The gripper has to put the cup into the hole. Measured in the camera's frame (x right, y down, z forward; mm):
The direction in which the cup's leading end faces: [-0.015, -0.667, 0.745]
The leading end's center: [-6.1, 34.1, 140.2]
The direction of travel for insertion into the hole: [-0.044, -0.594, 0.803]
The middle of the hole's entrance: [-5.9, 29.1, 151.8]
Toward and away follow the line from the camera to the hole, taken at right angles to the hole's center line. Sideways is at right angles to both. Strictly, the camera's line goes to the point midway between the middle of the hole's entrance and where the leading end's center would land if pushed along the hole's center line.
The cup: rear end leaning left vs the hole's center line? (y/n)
yes

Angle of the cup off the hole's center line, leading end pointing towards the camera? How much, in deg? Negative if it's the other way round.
+5

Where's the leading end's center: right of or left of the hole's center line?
left

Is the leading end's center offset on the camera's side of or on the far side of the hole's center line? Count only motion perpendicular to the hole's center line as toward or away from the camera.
camera's side
